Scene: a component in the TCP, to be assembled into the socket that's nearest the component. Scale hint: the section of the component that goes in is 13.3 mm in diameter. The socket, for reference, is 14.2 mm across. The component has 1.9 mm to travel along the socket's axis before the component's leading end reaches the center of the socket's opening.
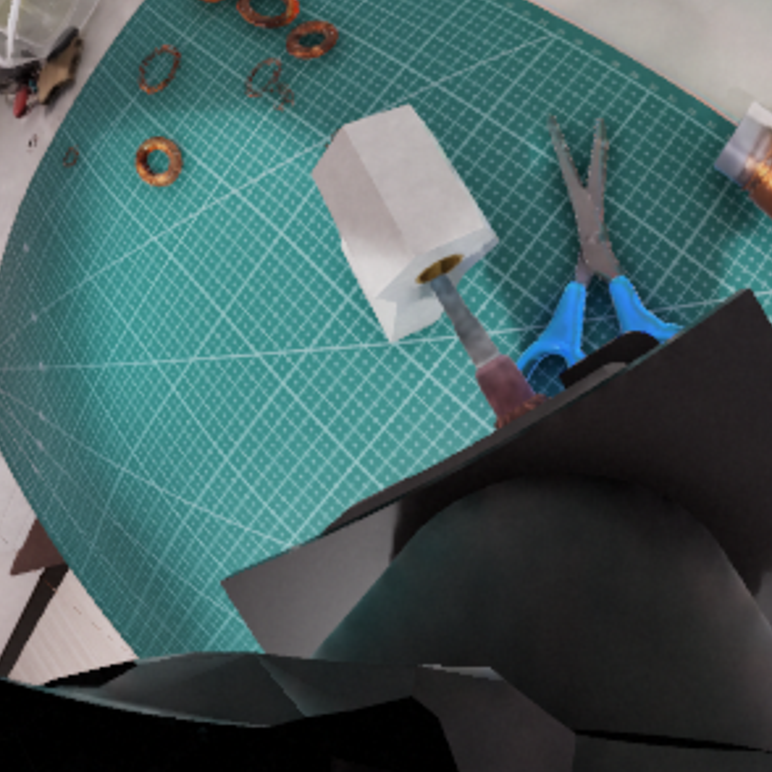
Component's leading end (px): (437, 277)
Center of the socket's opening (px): (439, 269)
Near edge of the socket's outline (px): (436, 262)
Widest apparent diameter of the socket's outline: 46 px
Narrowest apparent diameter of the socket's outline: 13 px
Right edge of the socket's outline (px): (459, 257)
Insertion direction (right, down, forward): [-0.48, -0.83, 0.28]
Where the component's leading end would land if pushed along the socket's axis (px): (434, 272)
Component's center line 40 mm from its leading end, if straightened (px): (502, 392)

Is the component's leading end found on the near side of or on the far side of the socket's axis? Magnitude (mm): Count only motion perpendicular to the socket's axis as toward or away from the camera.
Hard to tell from this view: probably between 10.0 mm to the near side and 2.0 mm to the far side. I'd look again from closer, or from another side.

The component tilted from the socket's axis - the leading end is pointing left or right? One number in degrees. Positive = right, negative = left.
-2

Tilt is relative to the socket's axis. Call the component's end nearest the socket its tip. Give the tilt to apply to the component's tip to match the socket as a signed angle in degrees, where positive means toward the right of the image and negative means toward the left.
+2°

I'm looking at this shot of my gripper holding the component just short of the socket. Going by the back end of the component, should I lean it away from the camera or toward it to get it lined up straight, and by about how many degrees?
Toward the camera, 7°
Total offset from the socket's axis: 2.1 mm
